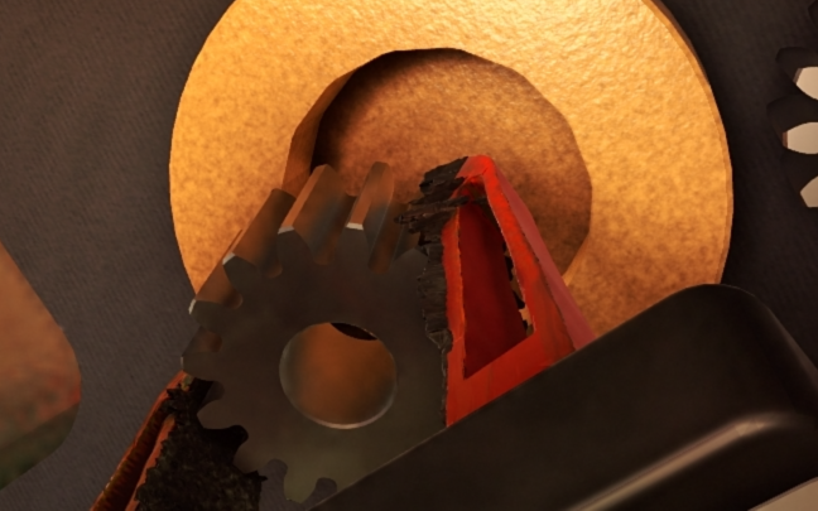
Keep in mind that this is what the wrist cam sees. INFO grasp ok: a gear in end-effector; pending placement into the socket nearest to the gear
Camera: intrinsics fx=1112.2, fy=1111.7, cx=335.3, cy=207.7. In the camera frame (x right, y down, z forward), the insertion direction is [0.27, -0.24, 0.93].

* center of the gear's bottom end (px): (366, 294)
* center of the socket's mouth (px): (431, 204)
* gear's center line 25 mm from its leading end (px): (338, 375)
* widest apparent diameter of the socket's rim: 315 px
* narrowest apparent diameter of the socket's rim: 298 px
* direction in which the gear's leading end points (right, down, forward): [0.17, -0.35, 0.92]
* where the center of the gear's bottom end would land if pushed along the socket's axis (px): (376, 281)
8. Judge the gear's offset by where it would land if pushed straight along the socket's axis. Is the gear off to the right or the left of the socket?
It's off to the left.
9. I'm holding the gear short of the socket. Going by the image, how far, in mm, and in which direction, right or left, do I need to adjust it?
8 mm, right
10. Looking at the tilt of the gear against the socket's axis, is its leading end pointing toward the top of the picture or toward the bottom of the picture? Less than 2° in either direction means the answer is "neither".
up
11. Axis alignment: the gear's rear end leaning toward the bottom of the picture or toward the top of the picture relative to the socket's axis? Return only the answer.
down
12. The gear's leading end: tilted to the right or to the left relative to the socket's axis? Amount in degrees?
left, 6°
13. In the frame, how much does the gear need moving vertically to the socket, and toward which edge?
13 mm, toward the top edge
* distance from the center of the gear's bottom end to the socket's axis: 15 mm
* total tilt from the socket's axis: 8°
